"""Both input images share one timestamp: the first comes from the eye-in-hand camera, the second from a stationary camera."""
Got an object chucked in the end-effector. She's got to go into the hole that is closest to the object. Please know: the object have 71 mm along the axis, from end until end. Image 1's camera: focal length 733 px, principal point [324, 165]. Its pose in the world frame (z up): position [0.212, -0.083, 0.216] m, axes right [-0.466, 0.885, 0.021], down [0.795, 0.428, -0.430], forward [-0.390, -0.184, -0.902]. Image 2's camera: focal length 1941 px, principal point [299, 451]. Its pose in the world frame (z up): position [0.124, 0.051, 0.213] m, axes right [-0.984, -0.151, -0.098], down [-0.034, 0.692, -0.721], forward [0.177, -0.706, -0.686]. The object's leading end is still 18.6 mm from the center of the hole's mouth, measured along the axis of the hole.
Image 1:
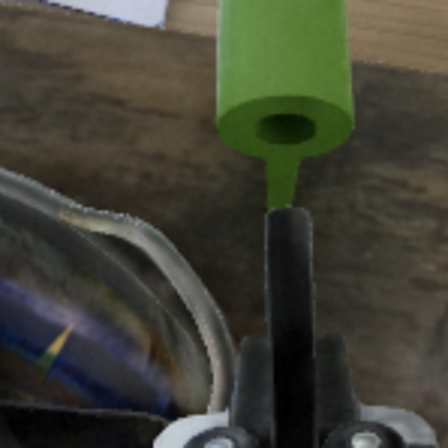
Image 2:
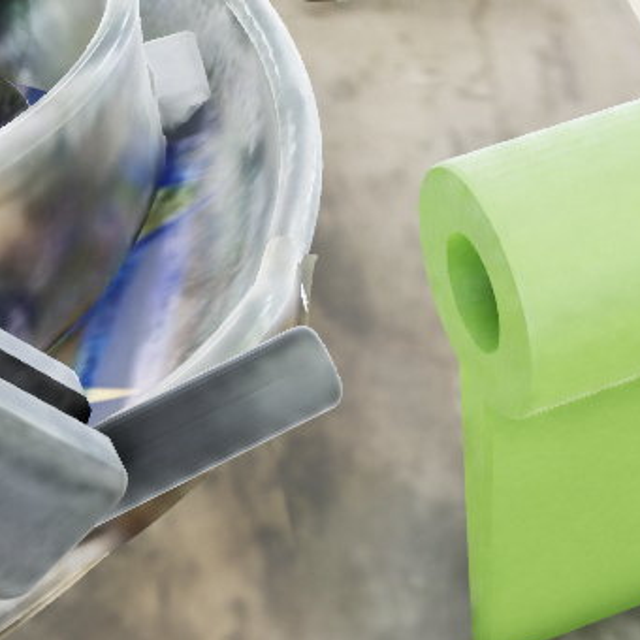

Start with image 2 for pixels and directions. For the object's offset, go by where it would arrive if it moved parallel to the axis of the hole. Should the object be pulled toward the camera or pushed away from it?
pulled
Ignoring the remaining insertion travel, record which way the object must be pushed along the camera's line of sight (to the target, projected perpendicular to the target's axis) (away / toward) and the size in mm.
Toward, 1.9 mm
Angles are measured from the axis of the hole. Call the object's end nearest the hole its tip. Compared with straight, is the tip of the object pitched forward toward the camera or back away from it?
The tip is pitched forward toward the camera.
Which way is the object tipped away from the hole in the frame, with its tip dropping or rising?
rising
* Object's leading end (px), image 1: [287, 210]
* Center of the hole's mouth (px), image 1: [285, 129]
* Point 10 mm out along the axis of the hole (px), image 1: [286, 169]
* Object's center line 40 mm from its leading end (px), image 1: [292, 400]
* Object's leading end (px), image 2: [328, 360]
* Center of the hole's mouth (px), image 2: [472, 293]
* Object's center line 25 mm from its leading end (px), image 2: [135, 456]
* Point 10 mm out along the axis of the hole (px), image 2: [394, 319]
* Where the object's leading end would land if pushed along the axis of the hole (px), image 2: [473, 311]
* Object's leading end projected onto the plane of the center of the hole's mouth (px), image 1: [285, 135]
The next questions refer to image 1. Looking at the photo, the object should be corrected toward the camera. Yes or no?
Yes
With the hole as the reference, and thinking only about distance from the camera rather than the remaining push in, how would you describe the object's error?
Further from the camera than the target
